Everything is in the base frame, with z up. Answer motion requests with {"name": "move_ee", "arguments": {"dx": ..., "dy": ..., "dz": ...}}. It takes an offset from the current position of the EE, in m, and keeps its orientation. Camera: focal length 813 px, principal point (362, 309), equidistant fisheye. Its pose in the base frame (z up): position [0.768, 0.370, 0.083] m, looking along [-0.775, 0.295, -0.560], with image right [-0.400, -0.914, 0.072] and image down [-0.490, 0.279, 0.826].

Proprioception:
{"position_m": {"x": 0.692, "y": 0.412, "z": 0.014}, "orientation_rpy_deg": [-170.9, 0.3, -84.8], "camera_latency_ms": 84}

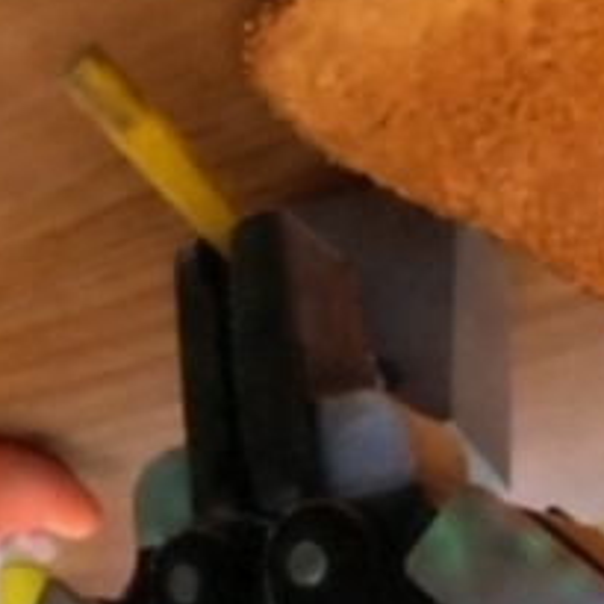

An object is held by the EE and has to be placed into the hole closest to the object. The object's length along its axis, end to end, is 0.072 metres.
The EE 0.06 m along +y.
{"name": "move_ee", "arguments": {"dx": 0.000, "dy": 0.060, "dz": 0.000}}
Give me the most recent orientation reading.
[-170.9, 0.3, -84.8]
